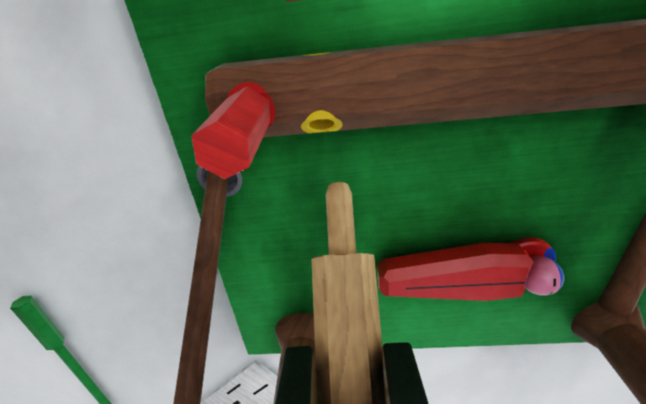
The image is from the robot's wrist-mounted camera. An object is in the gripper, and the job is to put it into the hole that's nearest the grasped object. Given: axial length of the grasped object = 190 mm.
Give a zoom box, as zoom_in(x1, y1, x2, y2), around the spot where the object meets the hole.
zoom_in(220, 50, 440, 270)
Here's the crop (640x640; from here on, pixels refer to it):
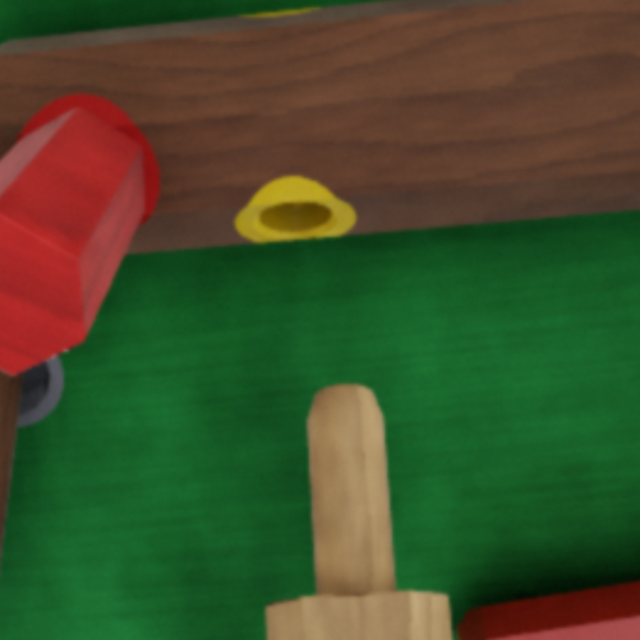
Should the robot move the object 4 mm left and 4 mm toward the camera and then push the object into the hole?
Not yet. That move goes the wrong way. Swing the object's rear end 4° away from the camera, pivoting on its leading end. Shift the object 4 mm left and 4 mm away from the camera. Then push it straight in.
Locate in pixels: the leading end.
[343, 392]
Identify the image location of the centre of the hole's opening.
[295, 220]
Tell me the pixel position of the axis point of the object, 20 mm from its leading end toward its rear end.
[355, 580]
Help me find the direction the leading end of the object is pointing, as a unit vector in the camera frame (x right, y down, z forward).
[-0.05, -0.96, 0.27]
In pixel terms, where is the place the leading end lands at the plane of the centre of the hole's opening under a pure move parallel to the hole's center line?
[331, 201]
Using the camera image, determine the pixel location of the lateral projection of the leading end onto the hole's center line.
[305, 404]
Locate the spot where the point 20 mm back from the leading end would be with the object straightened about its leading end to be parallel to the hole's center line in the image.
[355, 581]
